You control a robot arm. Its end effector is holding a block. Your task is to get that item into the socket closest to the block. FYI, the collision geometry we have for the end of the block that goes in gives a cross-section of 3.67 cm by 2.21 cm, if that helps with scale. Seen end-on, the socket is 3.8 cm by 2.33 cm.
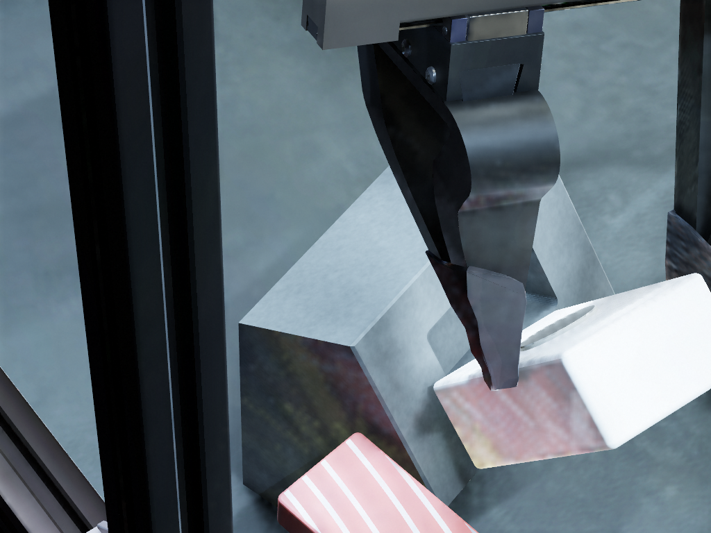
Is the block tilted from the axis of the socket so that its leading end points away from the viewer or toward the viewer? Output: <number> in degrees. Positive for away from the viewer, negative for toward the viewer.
26

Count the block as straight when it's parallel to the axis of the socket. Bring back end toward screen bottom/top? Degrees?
Toward screen bottom, 10°

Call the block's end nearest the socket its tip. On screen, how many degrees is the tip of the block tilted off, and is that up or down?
10°, down

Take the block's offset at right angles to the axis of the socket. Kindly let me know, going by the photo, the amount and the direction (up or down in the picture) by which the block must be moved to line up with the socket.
Up, 15 mm

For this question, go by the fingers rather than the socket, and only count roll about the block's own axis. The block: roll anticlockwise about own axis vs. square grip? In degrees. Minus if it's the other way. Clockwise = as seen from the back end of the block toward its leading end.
19

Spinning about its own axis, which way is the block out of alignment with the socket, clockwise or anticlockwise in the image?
It's out clockwise.

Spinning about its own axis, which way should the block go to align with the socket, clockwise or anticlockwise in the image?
It should go anticlockwise.
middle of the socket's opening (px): (493, 318)
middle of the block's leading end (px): (516, 389)
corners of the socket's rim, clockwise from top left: (522, 227), (559, 303), (464, 411), (424, 335)
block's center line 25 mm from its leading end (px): (563, 379)
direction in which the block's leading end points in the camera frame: [-0.35, 0.13, 0.93]
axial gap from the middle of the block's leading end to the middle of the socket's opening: 10 mm
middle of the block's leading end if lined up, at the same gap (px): (527, 325)
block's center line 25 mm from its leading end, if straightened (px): (599, 407)
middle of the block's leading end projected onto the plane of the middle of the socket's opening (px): (483, 382)
